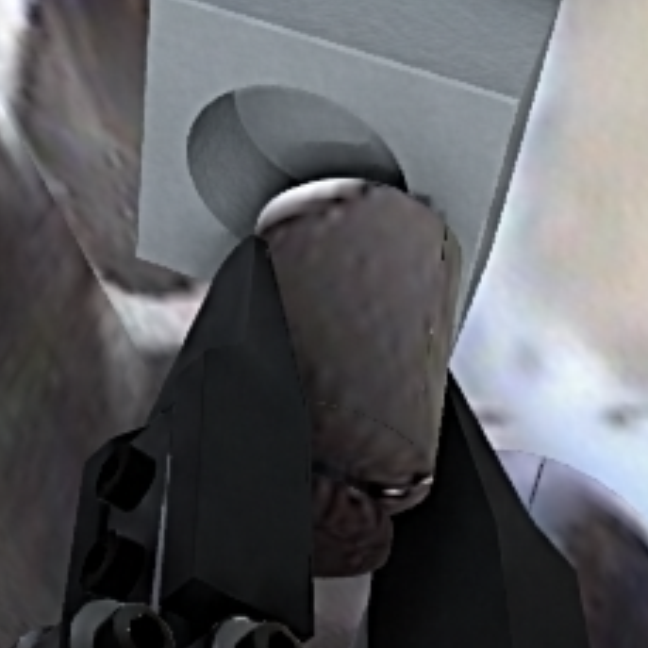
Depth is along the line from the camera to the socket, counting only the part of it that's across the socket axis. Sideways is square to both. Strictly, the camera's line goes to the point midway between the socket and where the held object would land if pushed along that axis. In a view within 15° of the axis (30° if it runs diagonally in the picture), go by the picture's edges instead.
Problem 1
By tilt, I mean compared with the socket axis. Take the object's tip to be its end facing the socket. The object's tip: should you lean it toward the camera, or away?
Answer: away
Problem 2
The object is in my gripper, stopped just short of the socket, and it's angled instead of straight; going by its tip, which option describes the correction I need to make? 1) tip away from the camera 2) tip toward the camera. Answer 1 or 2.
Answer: 1
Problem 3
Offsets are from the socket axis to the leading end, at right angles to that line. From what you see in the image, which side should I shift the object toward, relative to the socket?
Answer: The left
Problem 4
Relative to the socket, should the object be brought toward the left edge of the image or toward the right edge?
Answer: It should be brought toward the left edge.
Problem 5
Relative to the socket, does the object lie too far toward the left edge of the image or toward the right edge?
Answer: It lies too far toward the right edge.
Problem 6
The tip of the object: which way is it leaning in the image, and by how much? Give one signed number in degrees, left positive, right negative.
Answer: 12°
